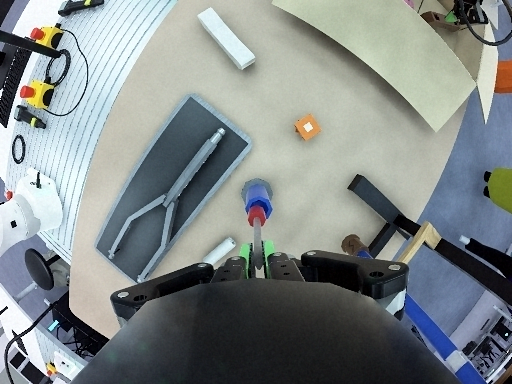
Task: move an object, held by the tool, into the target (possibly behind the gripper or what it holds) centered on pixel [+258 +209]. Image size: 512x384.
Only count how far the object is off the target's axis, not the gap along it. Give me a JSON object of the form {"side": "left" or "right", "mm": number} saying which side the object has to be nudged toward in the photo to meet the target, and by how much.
{"side": "right", "mm": 3.1}

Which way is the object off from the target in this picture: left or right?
left

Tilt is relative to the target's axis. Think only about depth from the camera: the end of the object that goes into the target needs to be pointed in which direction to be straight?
Away from the camera
